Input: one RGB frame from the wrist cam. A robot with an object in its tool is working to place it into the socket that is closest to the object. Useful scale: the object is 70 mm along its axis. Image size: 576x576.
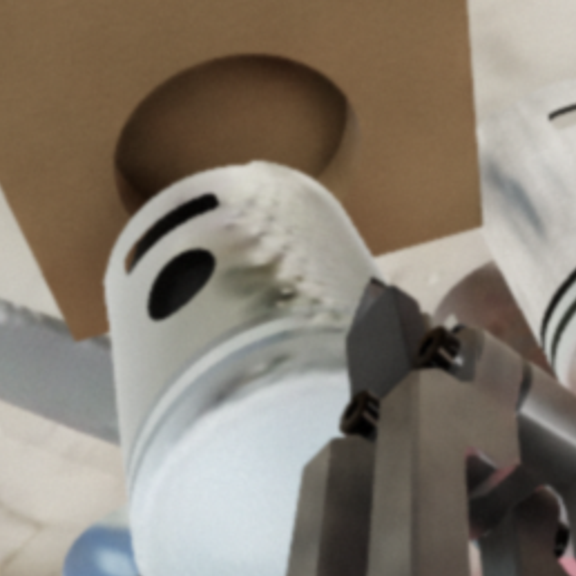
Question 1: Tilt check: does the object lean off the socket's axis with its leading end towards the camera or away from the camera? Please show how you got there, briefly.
Leading end at (235, 276)
50 mm back along its center line: (288, 434)
If it were straight, that would be at (284, 474)
The difference has a component of 32.3 px towards the camera
At about 3.3 px/mm, that's 32.3 / 3.3 = 9.8 mm
Its tail end leans asin(9.8 / 50) = 11° that way, so its leading end points away from the camera
Answer: Away

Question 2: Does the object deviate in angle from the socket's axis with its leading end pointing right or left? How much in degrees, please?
Left, 3°

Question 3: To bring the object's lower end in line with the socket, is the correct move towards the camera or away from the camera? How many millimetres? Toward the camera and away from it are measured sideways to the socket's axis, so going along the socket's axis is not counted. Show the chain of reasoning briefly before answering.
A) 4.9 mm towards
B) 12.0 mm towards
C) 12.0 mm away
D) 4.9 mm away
Leading end at (235, 276), socket at (241, 163)
Gap along the axis ≈ 22.1 mm
Pushed straight in, it lands at (218, 209)
Its miss has a component of 39.3 px away from the camera
Scale that way ≈ 3.28 px/mm
Offset = 39.3 / 3.28 = 12.0 mm
Answer: B

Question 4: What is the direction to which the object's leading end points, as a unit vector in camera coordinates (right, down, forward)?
[-0.21, -0.44, 0.87]
